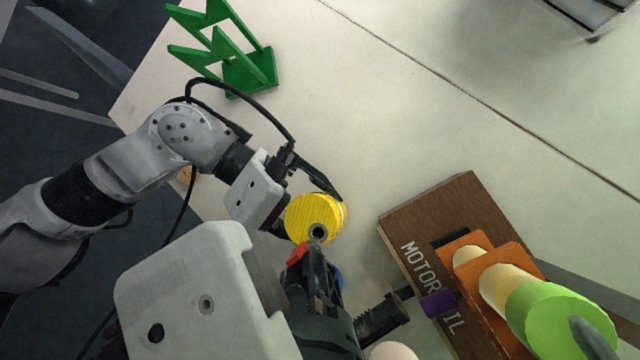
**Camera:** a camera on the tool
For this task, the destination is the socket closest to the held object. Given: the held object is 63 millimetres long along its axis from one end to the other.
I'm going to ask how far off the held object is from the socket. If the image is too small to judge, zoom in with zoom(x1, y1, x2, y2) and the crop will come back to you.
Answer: zoom(260, 190, 360, 290)
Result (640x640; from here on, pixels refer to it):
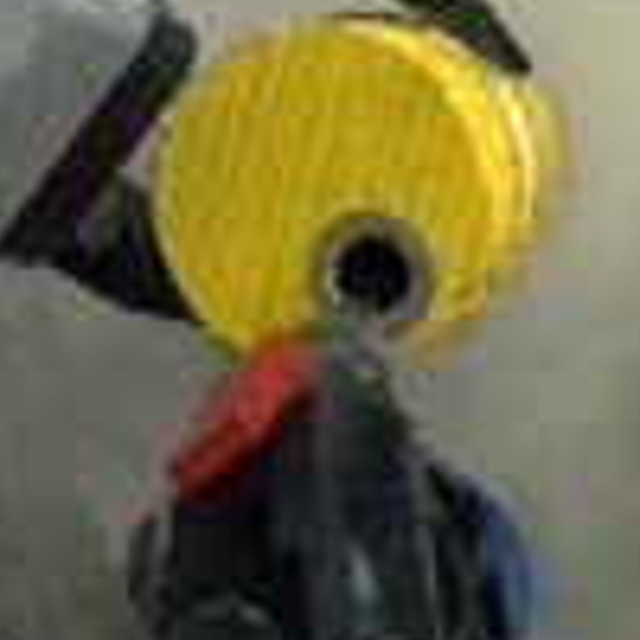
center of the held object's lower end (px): (349,325)
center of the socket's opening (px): (370,277)
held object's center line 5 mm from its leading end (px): (345,337)
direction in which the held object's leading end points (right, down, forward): [0.12, -0.12, 0.99]
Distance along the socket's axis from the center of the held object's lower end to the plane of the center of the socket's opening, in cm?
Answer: Can't tell exactly from this far: roughly 0 to 1.6 cm. A closer look would help.
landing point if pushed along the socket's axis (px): (355,321)
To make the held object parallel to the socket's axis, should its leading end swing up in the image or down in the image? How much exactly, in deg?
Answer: Can't tell exactly from this view: somewhere between 29 deg up and 18 deg down. A closer look or another angle would help.
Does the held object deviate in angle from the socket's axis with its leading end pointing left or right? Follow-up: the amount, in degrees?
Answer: Can't tell exactly from this view: probably between 14 deg left and 35 deg right. I'd look again from closer, or from another side.
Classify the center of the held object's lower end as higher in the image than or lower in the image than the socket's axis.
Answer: lower
